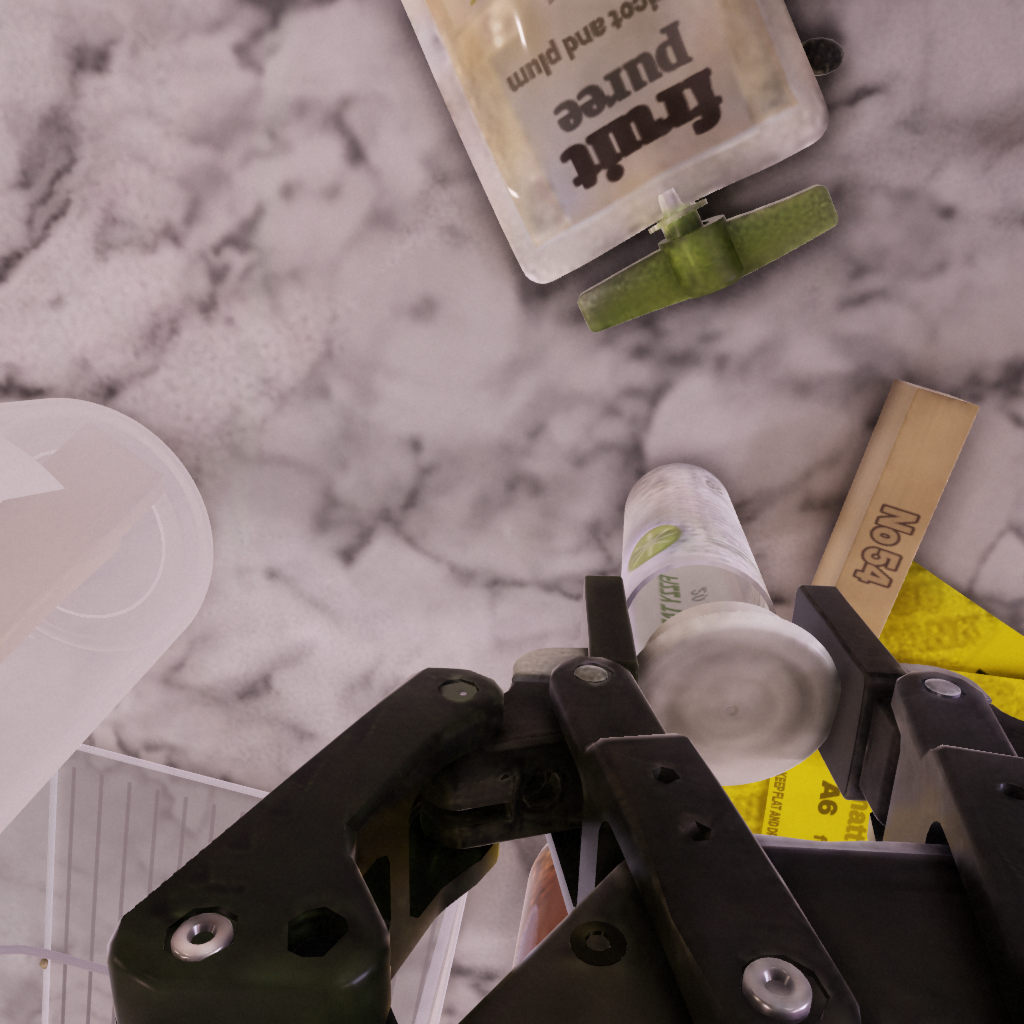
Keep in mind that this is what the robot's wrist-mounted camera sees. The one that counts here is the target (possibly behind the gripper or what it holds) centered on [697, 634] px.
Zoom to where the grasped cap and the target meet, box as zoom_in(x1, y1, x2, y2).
zoom_in(550, 420, 900, 770)
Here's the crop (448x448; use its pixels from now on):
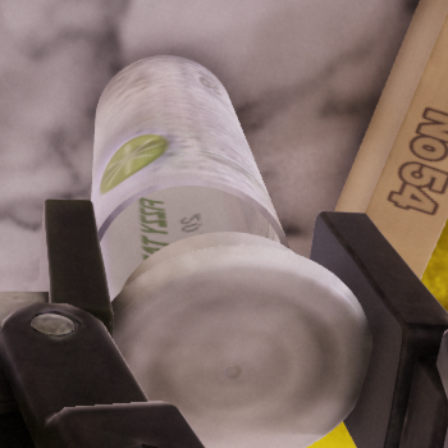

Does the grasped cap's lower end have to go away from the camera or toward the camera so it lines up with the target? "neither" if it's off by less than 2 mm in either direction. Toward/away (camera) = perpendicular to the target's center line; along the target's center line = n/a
neither

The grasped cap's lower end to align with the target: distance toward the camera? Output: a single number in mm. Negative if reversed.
-0.6

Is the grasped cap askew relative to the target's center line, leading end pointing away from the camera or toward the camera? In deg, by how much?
toward, 14°

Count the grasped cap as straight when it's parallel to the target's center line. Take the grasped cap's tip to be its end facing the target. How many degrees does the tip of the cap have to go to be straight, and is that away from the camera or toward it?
14°, away from the camera

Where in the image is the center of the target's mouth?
[189, 274]

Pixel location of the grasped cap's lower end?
[217, 315]

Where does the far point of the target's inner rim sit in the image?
[204, 359]

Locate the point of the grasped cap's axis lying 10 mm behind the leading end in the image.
[230, 367]

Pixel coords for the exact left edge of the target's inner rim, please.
[94, 288]

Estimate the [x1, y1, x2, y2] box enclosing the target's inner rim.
[94, 186, 285, 358]

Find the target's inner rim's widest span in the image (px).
192 px

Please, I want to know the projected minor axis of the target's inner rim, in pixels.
172 px

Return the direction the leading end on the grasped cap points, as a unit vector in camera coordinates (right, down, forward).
[0.04, -0.50, 0.87]

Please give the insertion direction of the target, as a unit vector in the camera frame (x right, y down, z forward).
[0.13, -0.28, 0.95]

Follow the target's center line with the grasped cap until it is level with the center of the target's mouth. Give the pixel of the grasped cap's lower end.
[207, 267]

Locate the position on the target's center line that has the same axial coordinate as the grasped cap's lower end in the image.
[196, 322]

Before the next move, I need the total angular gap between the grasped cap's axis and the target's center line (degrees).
15°
